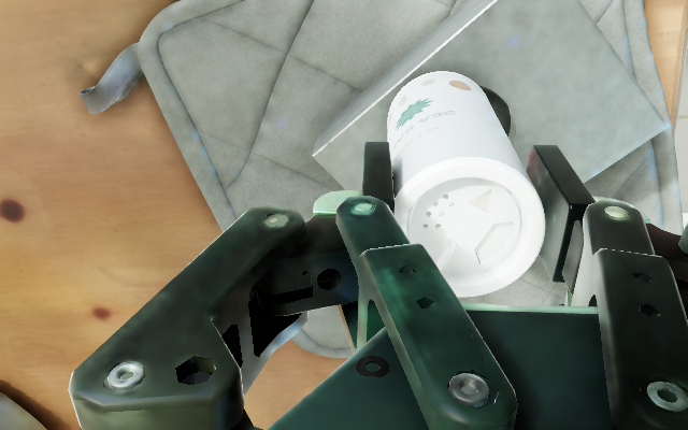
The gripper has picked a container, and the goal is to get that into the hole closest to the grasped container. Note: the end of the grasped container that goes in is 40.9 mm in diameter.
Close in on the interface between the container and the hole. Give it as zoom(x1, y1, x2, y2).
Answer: zoom(230, 0, 600, 370)
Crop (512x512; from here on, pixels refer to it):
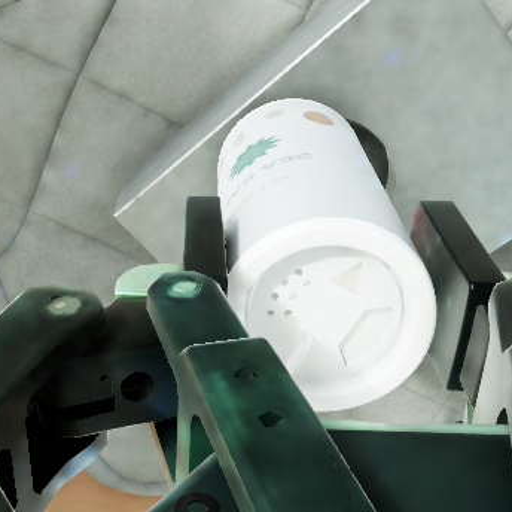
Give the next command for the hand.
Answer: Shift the container 0.0066 m right and 0.0098 m farther from the camera. Then push it straight in.
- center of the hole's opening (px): (317, 190)
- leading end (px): (289, 169)
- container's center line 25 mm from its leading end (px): (296, 201)
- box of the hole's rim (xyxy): [240, 115, 395, 259]
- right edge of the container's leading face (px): (361, 152)
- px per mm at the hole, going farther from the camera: 3.2
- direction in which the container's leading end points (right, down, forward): [0.07, -0.47, 0.88]
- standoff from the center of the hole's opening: 0.0035 m
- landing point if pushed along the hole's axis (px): (288, 165)
